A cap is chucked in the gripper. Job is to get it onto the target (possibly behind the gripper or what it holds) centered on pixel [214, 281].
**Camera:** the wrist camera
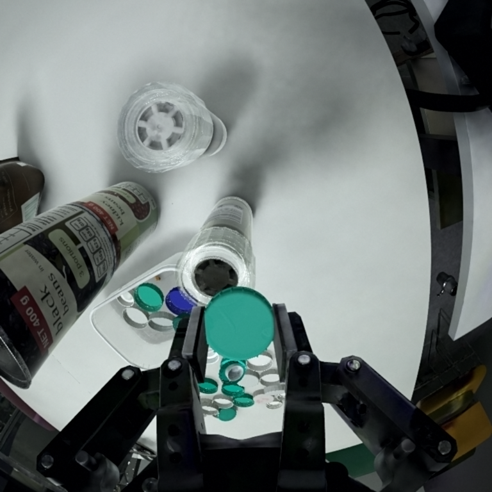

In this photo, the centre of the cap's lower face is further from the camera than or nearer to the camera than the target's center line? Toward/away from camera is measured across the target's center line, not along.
further
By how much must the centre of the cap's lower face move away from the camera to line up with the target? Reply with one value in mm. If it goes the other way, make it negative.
-16
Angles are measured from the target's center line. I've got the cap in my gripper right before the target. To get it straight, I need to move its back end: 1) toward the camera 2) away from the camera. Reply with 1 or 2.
2
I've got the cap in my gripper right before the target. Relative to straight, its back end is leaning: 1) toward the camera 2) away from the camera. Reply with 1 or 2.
1
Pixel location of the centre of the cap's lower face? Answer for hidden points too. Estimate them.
(239, 322)
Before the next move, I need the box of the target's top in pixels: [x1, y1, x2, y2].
[174, 243, 255, 313]
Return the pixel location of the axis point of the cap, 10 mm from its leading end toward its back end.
(238, 326)
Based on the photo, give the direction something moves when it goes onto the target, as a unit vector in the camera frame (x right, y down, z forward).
[0.03, -0.40, 0.92]
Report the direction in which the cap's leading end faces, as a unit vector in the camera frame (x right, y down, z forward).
[-0.01, 0.08, 1.00]
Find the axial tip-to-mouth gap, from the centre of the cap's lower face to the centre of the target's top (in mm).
13
